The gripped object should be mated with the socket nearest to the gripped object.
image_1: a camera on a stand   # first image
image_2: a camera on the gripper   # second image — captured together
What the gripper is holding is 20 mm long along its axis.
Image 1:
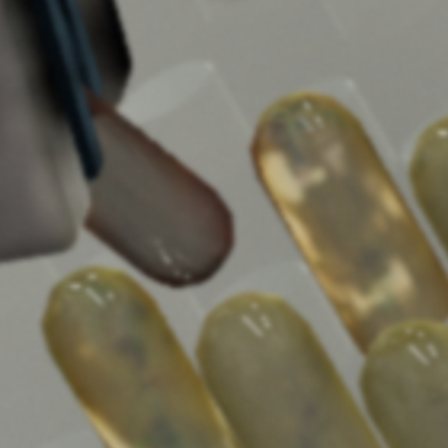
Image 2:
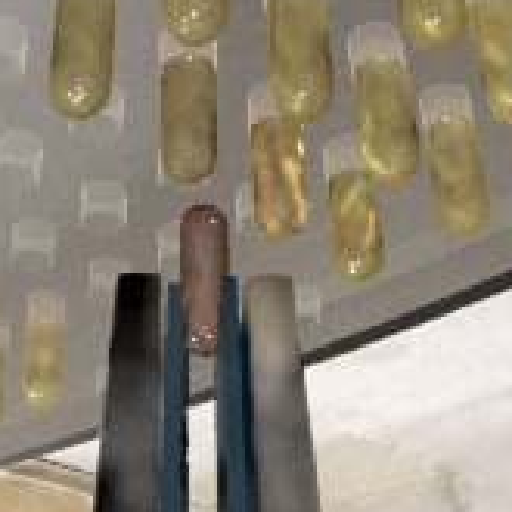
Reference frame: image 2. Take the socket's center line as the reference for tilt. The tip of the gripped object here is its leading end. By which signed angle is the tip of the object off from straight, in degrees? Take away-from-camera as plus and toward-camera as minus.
-21°
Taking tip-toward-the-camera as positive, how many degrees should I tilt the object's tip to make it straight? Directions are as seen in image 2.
-21 degrees
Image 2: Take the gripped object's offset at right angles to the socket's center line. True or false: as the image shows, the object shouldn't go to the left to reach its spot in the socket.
False
